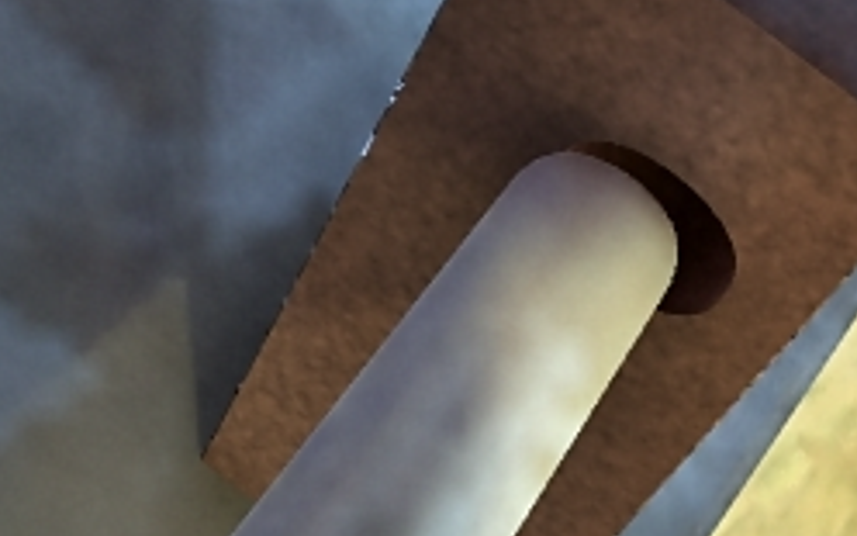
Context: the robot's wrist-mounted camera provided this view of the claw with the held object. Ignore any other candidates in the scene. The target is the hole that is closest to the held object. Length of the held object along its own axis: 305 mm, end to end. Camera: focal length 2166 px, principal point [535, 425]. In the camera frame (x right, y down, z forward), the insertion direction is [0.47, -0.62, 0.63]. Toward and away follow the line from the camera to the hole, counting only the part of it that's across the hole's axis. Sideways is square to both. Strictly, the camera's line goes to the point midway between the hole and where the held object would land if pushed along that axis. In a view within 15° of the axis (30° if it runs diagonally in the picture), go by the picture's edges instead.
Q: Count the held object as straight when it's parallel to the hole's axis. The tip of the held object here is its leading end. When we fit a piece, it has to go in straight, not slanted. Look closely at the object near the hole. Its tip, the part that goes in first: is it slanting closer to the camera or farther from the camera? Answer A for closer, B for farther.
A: B
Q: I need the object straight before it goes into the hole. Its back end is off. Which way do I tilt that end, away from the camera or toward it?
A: Away from the camera.
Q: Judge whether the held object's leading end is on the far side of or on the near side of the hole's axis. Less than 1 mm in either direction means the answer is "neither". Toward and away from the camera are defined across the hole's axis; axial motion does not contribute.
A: near side
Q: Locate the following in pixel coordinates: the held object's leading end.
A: [609, 205]
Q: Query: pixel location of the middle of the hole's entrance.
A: [639, 230]
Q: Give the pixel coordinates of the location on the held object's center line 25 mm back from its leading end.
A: [443, 446]
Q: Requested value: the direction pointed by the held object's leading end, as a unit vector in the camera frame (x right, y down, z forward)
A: [0.37, -0.57, 0.73]
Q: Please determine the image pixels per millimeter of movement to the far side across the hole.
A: 11.6
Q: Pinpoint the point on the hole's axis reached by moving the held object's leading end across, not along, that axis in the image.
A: [629, 243]
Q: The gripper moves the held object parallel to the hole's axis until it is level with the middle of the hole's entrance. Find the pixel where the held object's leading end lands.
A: [620, 192]
